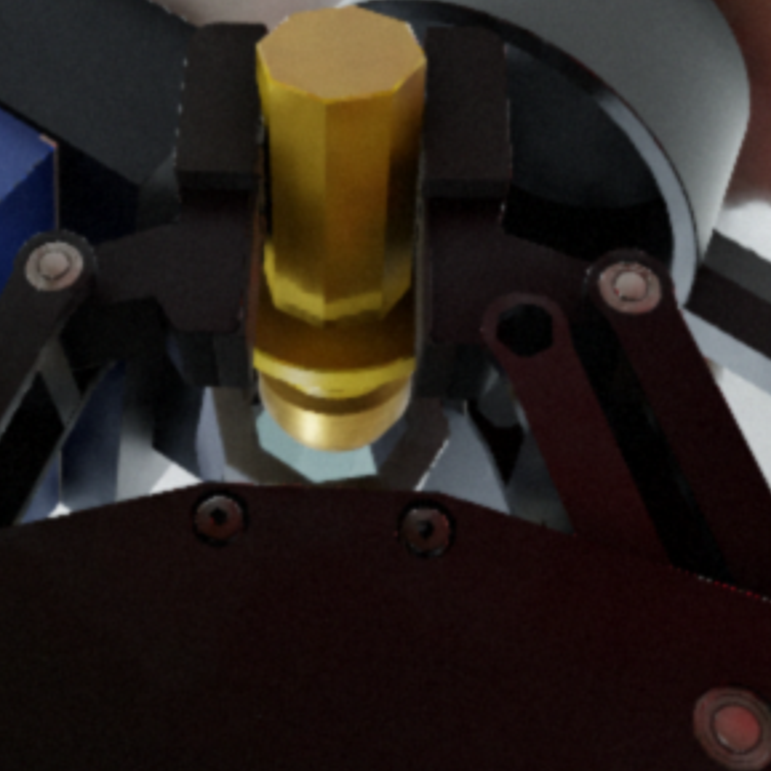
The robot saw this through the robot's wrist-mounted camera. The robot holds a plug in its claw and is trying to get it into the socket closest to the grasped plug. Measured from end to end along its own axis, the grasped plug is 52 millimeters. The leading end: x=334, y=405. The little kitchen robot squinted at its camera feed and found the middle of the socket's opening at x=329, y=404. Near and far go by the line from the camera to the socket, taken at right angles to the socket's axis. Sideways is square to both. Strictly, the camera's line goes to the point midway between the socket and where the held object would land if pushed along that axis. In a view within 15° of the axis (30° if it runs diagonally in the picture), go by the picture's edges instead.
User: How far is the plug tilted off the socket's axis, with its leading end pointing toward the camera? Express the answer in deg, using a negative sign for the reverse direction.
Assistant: 9

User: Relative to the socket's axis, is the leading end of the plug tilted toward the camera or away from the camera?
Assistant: toward

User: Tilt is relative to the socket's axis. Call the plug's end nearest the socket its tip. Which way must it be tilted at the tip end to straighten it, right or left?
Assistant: left

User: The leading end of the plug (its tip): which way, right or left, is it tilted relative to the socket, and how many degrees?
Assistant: Right, 12°

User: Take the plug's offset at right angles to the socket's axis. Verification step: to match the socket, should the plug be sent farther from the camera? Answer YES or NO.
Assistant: YES

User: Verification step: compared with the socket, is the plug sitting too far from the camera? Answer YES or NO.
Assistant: NO

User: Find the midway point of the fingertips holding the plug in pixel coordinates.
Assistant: x=344, y=98

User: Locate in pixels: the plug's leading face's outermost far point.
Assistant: x=353, y=359

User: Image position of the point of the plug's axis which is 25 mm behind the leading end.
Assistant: x=336, y=257

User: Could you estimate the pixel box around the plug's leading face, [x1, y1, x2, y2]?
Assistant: [268, 357, 399, 457]

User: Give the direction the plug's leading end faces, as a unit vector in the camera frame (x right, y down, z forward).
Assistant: [0.05, 0.71, 0.70]

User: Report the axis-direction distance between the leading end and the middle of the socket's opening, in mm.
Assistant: 4

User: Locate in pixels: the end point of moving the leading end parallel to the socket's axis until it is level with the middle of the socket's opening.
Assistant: x=329, y=419
